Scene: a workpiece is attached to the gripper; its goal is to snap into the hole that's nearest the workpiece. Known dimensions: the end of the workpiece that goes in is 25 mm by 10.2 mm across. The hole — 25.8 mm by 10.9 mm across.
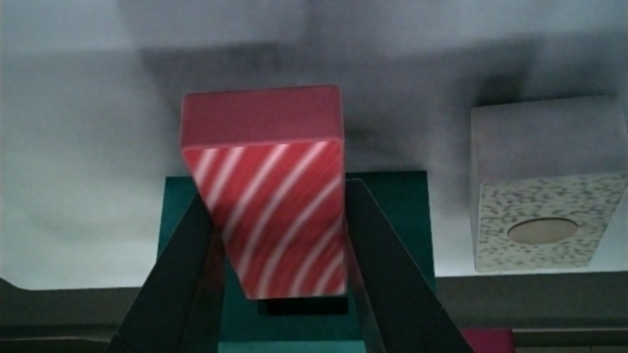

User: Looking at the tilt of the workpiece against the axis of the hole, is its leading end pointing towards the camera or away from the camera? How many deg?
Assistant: Towards, 1 degree
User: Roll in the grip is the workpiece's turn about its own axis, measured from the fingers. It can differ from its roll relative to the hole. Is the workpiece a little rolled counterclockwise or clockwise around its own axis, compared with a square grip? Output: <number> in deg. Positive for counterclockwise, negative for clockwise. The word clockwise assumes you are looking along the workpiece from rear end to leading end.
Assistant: -1
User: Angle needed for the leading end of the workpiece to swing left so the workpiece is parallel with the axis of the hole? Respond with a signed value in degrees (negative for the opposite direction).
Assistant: -1
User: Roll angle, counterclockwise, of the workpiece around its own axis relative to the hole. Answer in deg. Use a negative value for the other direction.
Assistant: 3
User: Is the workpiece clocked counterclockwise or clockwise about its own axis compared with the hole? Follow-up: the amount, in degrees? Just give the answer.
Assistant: Counterclockwise, 3 degrees
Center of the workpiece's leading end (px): (296, 278)
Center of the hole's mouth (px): (302, 296)
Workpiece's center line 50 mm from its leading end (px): (276, 188)
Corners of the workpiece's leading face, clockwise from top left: (246, 262), (344, 256), (347, 294), (246, 300)
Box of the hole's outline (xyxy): [257, 277, 348, 315]
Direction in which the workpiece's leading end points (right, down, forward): [0.05, 0.47, 0.88]
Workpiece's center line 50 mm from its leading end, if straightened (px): (272, 193)
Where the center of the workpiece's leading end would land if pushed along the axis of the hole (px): (304, 307)
